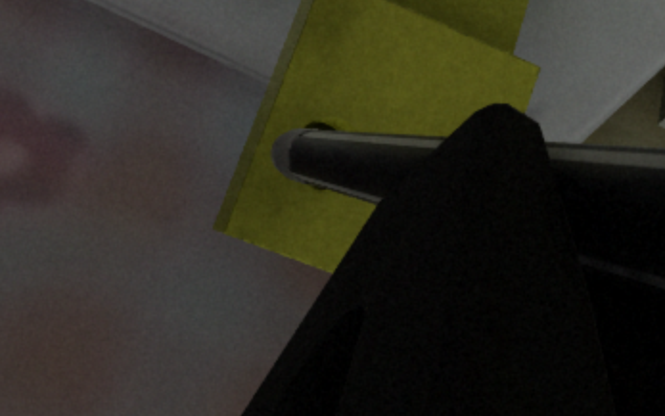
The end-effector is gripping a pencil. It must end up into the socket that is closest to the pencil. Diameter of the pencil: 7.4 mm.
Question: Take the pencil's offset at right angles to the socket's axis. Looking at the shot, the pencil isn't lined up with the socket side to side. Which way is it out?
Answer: Left

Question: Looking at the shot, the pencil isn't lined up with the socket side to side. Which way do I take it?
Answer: Right

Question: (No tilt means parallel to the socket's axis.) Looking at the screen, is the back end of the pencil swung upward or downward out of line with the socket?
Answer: downward
